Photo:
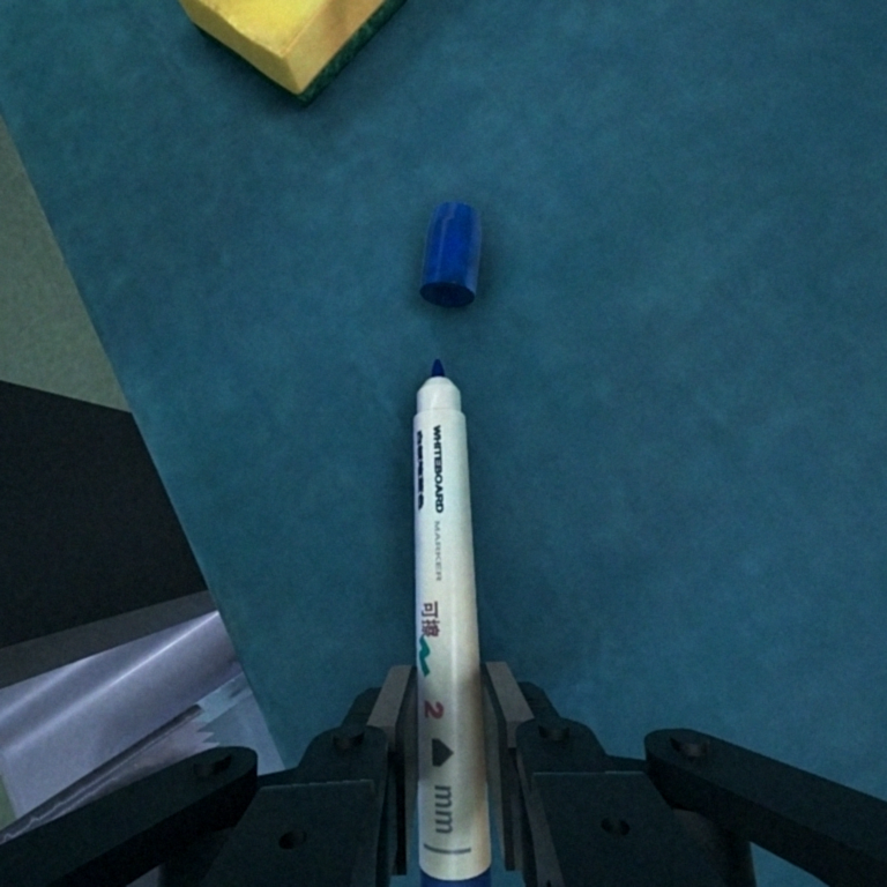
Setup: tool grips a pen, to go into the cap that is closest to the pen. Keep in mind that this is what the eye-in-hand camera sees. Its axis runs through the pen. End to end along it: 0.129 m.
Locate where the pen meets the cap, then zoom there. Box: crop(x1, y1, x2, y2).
crop(390, 210, 640, 460)
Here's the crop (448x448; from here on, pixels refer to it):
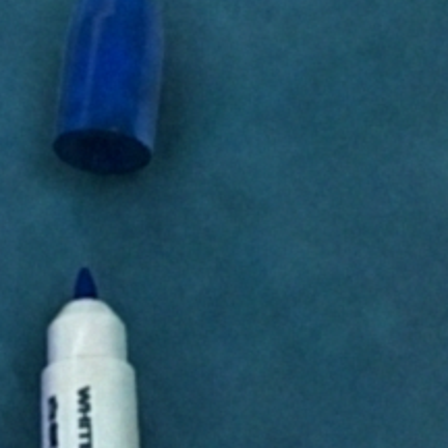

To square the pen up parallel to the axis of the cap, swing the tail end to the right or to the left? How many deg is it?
Left, 7 degrees

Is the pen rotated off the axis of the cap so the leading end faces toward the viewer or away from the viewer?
Away

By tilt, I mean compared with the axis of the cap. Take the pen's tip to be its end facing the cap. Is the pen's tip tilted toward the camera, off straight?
No.

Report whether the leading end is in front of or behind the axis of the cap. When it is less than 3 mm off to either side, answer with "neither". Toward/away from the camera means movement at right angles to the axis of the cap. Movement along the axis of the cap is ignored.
In front

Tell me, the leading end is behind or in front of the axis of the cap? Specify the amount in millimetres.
In front, 8.2 mm
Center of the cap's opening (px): (102, 154)
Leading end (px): (84, 270)
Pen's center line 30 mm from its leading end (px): (90, 429)
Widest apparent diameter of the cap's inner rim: 72 px
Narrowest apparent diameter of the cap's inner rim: 32 px
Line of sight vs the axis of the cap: 65 degrees
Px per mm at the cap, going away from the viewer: 2.3
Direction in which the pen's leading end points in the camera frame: [-0.04, -0.93, 0.36]
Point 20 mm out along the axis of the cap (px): (90, 255)
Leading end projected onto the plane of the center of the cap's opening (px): (99, 133)
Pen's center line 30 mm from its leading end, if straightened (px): (65, 438)
